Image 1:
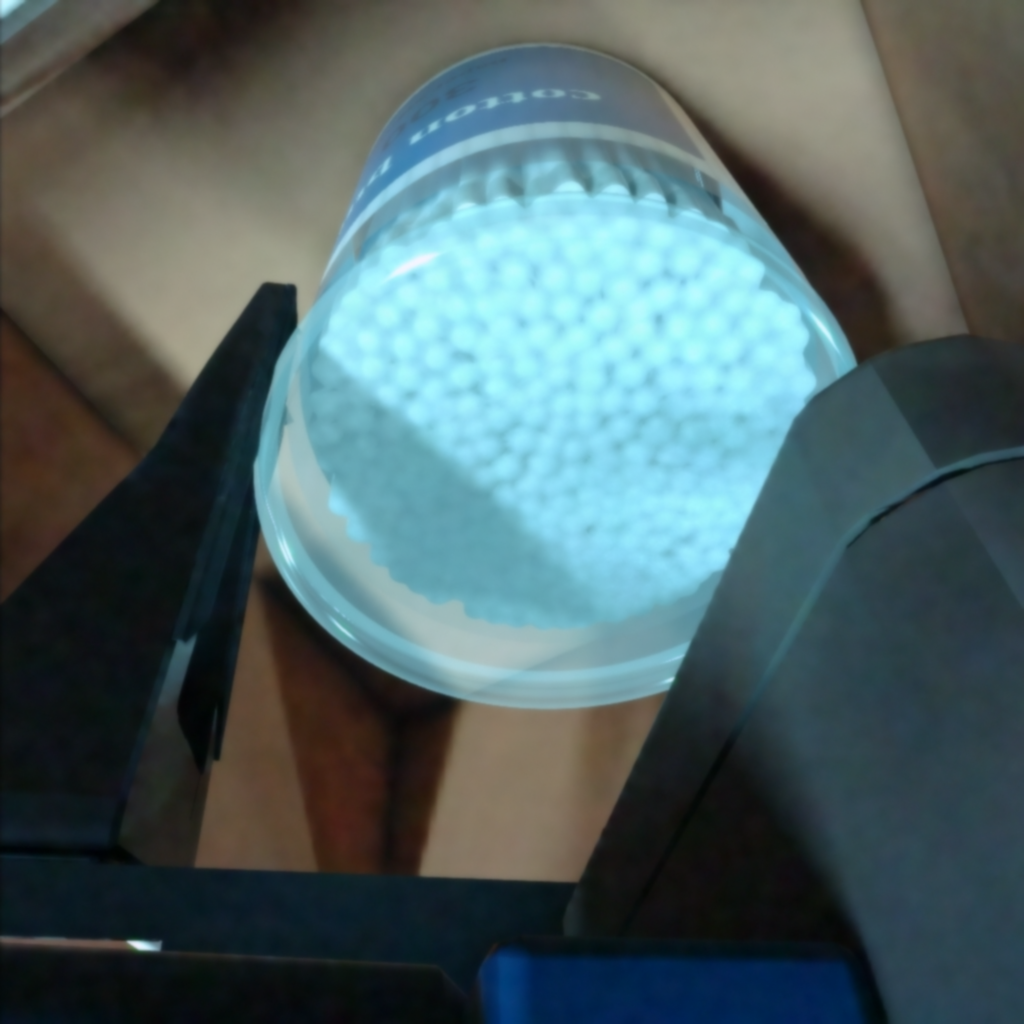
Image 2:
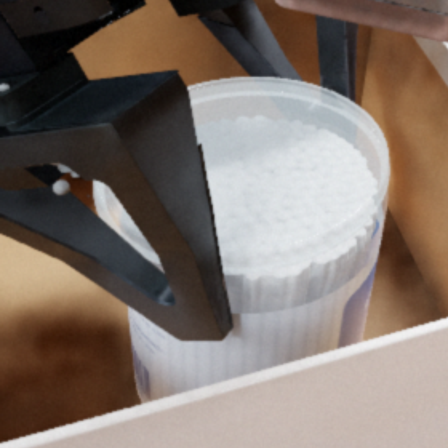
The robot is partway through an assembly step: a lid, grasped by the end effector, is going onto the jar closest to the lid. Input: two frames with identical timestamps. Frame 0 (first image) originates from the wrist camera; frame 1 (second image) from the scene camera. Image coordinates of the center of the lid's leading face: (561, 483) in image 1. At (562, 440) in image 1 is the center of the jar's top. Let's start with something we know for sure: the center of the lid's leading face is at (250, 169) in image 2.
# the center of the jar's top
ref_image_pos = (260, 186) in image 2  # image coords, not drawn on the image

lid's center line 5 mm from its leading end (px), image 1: (563, 507)
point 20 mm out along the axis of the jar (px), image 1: (573, 525)
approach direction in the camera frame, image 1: [-0.02, -0.58, 0.82]
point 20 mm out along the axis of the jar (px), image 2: (263, 134)
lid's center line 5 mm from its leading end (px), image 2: (249, 156)
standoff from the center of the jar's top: 6 mm
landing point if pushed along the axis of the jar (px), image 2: (249, 183)
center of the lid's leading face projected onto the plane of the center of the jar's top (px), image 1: (558, 461)

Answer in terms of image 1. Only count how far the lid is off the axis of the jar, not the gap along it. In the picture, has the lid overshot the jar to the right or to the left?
It has overshot to the left.

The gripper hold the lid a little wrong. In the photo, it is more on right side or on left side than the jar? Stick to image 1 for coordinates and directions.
Left side

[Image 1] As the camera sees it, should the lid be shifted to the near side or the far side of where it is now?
the near side

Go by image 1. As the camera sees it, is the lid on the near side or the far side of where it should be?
the far side

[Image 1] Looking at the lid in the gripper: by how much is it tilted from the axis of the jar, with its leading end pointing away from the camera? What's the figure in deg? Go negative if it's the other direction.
-4

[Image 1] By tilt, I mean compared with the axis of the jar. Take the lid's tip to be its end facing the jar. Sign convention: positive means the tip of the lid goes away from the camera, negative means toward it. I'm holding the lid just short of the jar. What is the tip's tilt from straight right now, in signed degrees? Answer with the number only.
-4
